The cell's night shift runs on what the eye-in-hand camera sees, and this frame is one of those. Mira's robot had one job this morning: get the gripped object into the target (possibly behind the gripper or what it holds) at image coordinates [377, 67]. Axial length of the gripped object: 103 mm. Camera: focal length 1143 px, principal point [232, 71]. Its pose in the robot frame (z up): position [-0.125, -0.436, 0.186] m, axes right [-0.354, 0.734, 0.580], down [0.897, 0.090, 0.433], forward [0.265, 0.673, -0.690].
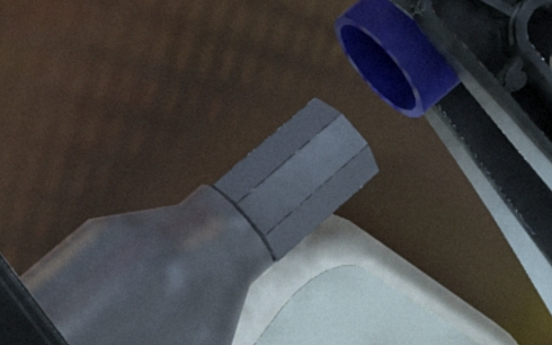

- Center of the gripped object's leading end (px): [342, 137]
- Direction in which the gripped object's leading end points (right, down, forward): [0.74, -0.61, 0.28]
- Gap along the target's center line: 11.2 mm

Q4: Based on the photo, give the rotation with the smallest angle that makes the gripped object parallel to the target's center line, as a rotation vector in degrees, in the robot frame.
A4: [3, 3, 3]

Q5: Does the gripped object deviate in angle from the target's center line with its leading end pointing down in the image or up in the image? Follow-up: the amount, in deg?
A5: Up, 1.2°

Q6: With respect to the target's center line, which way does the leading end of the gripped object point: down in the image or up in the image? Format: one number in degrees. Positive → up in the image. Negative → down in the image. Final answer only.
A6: +1.2

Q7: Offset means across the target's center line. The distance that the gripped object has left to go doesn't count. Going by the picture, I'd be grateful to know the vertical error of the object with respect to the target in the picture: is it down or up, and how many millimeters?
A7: Down, 4.3 mm

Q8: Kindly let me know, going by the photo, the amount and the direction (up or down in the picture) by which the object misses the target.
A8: Down, 4.3 mm

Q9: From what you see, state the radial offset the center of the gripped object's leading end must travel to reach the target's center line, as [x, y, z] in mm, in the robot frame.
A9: [-0.3, 0.0, -5.4]

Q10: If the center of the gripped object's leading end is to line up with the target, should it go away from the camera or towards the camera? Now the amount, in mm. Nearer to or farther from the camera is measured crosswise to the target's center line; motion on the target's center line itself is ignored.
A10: Away, 3.3 mm

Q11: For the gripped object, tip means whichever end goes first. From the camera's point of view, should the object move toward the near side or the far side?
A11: Toward the far side.

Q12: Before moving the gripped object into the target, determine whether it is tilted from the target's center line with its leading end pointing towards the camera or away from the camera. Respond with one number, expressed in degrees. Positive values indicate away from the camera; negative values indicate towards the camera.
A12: +4.5
